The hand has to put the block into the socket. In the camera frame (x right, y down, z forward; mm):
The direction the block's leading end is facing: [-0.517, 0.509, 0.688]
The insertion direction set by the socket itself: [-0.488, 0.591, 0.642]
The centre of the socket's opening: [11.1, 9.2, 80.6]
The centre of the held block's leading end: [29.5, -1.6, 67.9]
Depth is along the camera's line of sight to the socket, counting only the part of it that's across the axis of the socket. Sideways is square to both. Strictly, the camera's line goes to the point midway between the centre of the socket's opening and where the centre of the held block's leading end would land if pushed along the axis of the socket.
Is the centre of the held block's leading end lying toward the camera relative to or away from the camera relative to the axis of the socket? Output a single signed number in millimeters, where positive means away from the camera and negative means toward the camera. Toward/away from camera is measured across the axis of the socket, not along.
5
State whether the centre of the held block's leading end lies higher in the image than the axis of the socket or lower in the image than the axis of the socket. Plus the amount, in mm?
lower, 6 mm
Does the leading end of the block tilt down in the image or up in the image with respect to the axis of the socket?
up
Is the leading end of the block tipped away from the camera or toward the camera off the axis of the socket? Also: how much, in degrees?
away, 2°
